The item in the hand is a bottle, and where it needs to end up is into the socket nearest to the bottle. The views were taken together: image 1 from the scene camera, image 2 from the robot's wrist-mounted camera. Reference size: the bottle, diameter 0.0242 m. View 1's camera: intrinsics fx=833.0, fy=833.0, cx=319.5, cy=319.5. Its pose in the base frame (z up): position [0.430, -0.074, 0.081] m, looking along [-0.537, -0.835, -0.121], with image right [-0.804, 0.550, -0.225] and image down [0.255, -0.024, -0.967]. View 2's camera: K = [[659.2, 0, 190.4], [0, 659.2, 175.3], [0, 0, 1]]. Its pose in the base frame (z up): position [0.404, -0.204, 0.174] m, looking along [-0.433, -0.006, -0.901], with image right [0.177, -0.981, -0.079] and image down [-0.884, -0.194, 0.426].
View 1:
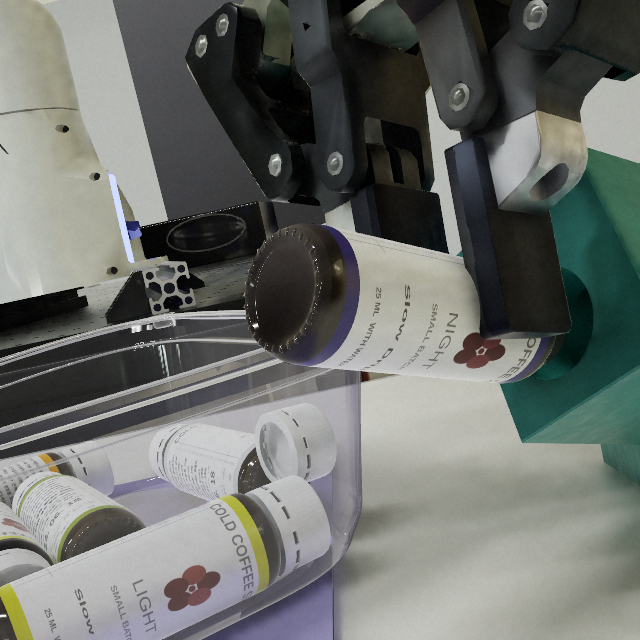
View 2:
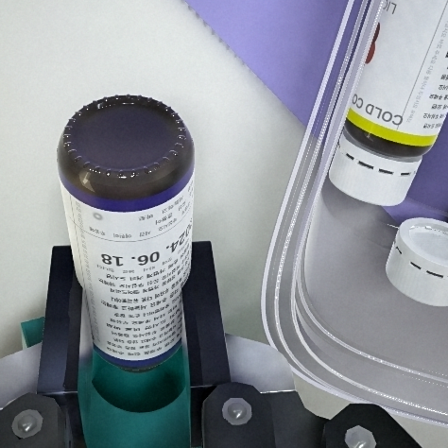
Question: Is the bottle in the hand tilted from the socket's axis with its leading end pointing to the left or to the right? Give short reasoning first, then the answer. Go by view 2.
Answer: Leading end at (138, 343)
50 mm back along its center line: (129, 209)
If it were straight, that would be at (160, 211)
The difference has a component of 30.4 px to the left
At about 5.21 px/mm, that's 30.4 / 5.21 = 5.8 mm
Its back end leans asin(5.8 / 50) = 7° that way, so its leading end points to the right
Answer: right
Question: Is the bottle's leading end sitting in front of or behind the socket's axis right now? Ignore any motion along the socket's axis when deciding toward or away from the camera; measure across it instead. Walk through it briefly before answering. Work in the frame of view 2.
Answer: View 2: leading end at (138, 343), socket at (139, 362)
View 1: leading end at (533, 330), socket at (546, 322)
Let g be the gap along the axis, d the offset away from view 2's camera, and s the offset to the right in view 2
s ≈ -1.1 mm
In view 2 it looks 4.6 mm out along the axis: 0.47 g + 0.88 d + 0.01 s = 4.6
In view 1 it looks 2.4 mm out along the axis: 0.67 g - 0.12 d + 0.74 s = 2.4
Solving: g = 5.2 mm, d = 2.4 mm
Answer: behind
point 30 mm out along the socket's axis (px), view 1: (445, 309)
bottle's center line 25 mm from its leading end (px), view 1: (458, 318)
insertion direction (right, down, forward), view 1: [0.83, 0.09, 0.55]
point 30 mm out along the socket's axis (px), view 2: (151, 296)
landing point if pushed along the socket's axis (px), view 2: (136, 353)
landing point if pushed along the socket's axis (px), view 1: (550, 332)
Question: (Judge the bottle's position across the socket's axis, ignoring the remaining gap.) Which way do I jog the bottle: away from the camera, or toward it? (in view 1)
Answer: away
